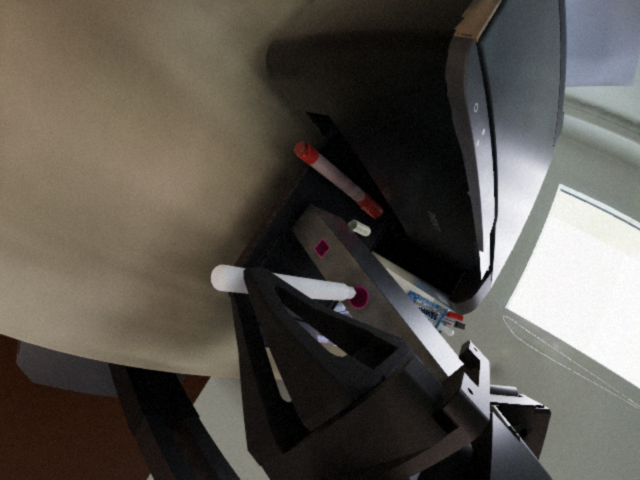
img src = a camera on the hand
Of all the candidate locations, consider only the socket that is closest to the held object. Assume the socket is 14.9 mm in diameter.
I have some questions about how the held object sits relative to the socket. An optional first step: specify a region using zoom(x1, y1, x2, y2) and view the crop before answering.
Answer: zoom(320, 230, 420, 330)
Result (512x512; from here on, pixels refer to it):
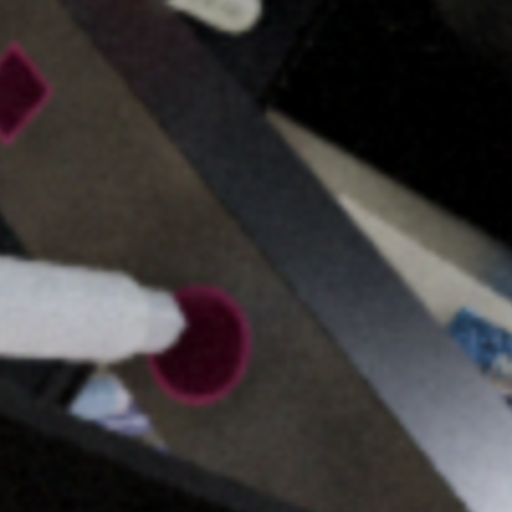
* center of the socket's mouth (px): [197, 344]
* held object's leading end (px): [180, 323]
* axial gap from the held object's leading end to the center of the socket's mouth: 1 mm
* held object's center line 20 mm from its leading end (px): [102, 316]
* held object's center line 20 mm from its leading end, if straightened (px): [102, 315]

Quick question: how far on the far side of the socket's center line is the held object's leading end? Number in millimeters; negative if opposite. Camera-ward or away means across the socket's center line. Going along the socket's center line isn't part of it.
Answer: +3

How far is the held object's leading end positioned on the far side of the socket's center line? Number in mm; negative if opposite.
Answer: +3
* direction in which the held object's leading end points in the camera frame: [0.61, 0.19, 0.77]

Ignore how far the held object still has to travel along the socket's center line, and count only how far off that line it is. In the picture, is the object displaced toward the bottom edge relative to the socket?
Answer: No
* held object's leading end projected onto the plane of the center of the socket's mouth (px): [183, 323]
